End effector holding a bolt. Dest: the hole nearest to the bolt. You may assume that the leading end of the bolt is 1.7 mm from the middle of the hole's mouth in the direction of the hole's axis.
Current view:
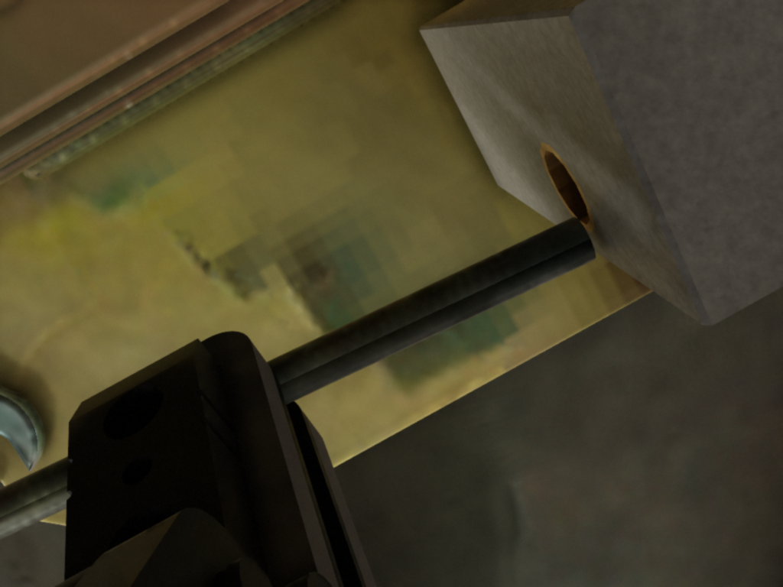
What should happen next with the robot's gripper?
Tilt the bolt's back end 4° toward the bottom of the picture, pivoting on its leading end. Shift the bolt 6.4 mm toward the top of the picture and 2.3 mm to the far side. Then slide it straight in.
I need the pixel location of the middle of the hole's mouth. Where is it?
[566, 187]
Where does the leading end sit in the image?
[584, 238]
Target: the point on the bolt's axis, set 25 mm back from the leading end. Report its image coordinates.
[396, 327]
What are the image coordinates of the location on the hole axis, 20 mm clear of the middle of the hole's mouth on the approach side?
[425, 268]
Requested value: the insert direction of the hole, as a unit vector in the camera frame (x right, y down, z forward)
[0.87, -0.50, -0.05]
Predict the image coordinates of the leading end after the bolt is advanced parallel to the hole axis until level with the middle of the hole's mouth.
[596, 231]
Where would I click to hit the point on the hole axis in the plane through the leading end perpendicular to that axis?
[554, 194]
